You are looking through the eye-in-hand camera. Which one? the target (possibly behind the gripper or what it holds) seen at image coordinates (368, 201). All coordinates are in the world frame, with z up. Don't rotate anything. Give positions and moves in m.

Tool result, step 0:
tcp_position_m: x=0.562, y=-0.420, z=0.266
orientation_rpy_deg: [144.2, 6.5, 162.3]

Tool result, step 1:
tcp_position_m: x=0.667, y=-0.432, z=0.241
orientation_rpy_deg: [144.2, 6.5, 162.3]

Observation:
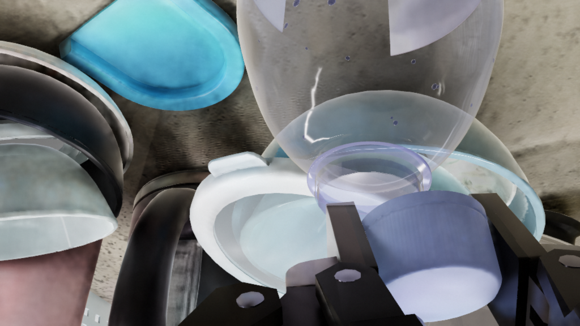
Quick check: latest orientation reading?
[144.2, 6.5, 162.3]
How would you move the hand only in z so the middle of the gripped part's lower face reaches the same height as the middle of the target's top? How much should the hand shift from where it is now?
x=0.000, y=0.000, z=-0.006
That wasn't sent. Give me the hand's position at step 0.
x=0.562, y=-0.420, z=0.266
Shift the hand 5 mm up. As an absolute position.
x=0.667, y=-0.432, z=0.246
